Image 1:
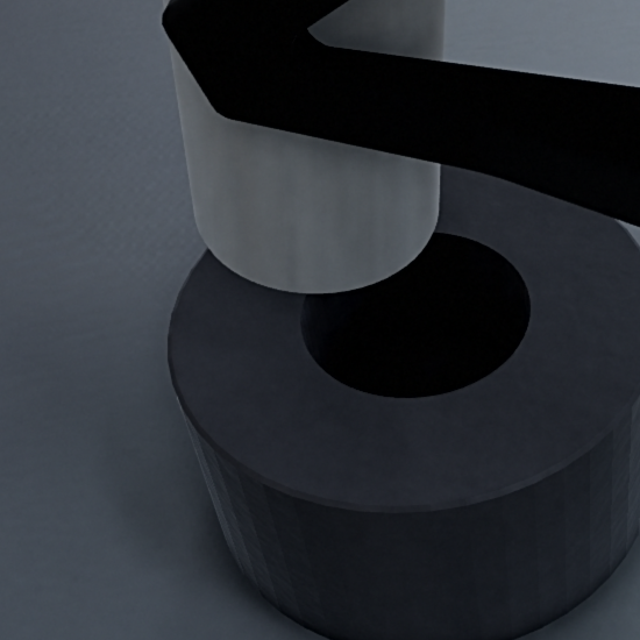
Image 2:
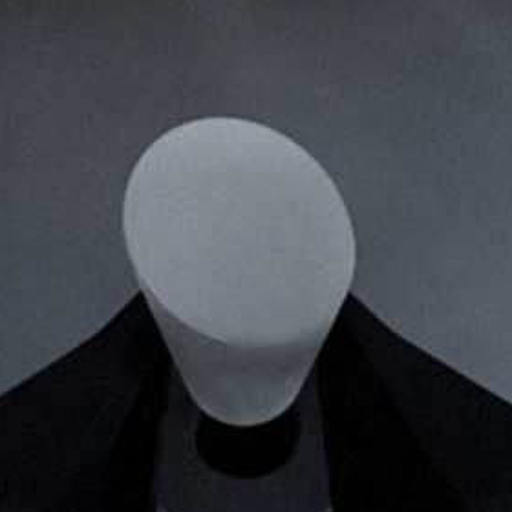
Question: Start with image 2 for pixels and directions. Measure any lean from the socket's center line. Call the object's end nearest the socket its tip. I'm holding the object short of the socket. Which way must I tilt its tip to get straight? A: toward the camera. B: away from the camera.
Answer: A
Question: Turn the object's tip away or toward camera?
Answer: toward
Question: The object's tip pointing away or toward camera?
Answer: away
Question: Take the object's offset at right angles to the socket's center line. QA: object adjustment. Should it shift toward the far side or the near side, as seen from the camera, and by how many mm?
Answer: Near side, 12 mm
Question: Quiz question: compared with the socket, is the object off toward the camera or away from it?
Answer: Away from it
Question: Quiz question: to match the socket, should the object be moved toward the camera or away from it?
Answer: Toward it
